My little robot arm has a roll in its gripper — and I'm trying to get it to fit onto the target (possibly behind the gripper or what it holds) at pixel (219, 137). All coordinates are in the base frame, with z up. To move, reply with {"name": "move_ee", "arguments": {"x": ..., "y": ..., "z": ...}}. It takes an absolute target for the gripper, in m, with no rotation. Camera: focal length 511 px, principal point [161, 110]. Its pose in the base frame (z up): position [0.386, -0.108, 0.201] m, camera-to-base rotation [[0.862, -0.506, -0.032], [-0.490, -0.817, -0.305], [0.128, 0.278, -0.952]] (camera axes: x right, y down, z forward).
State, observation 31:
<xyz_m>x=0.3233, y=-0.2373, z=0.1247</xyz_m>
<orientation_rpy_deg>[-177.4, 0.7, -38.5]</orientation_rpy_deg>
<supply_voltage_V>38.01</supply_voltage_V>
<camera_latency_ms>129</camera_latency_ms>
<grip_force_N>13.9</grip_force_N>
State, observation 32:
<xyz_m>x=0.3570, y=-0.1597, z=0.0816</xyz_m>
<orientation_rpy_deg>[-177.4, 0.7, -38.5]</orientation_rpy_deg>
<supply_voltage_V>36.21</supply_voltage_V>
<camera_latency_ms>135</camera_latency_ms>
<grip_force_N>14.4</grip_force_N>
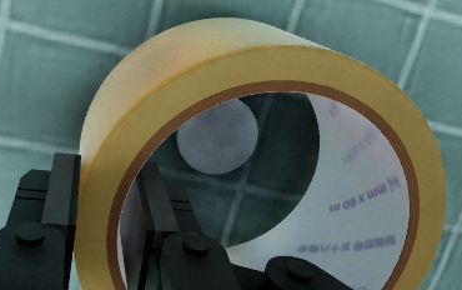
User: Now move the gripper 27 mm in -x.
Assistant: {"name": "move_ee", "arguments": {"x": 0.3300, "y": -0.1597, "z": 0.0816}}
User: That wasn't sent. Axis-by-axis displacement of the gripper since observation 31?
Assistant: x=0.0337, y=0.0776, z=-0.0431
